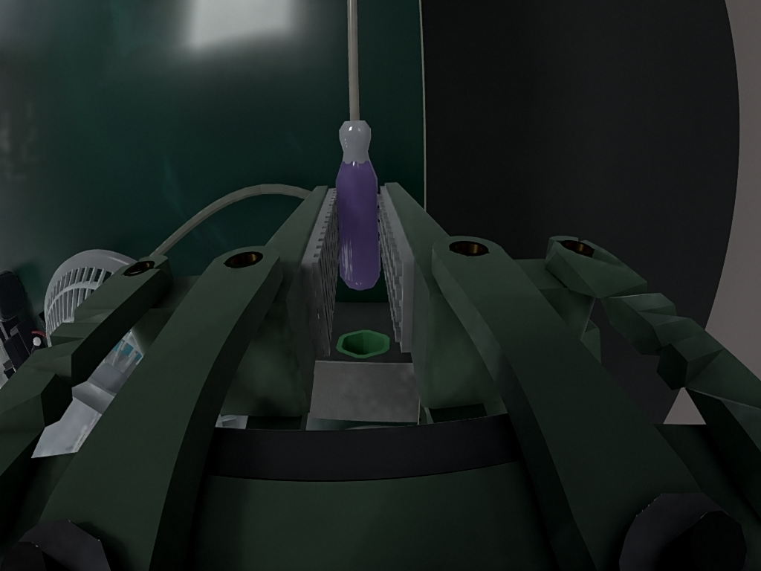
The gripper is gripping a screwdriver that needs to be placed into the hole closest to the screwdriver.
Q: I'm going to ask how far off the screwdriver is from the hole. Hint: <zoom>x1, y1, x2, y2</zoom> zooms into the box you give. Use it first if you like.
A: <zoom>240, 110, 560, 430</zoom>
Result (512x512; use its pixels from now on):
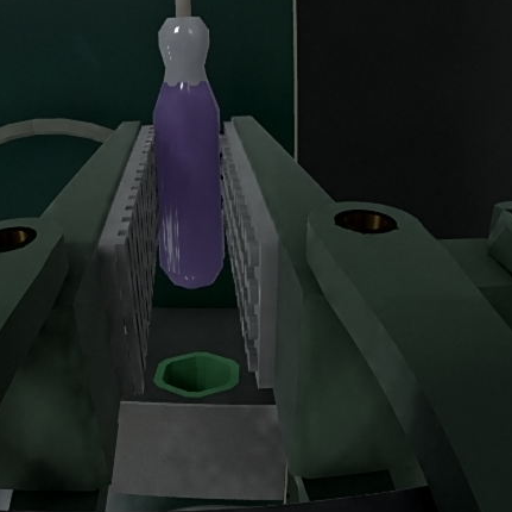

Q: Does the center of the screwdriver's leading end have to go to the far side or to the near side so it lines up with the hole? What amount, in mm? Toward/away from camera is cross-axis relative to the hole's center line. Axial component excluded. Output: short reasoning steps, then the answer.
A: Leading end at (193, 279), hole at (197, 373)
Gap along the axis ≈ 35.2 mm
Pushed straight in, it lands at (198, 399)
Its miss has a component of 26.4 px to the near side
Scale that way ≈ 1.84 px/mm
Offset = 26.4 / 1.84 = 14.3 mm
So: Far side, 14.3 mm

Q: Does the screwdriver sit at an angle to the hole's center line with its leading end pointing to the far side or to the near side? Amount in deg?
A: Far side, 5°

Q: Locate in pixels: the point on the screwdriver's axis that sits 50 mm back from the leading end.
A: (185, 71)

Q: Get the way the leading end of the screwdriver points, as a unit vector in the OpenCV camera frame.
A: [0.02, 0.90, 0.43]
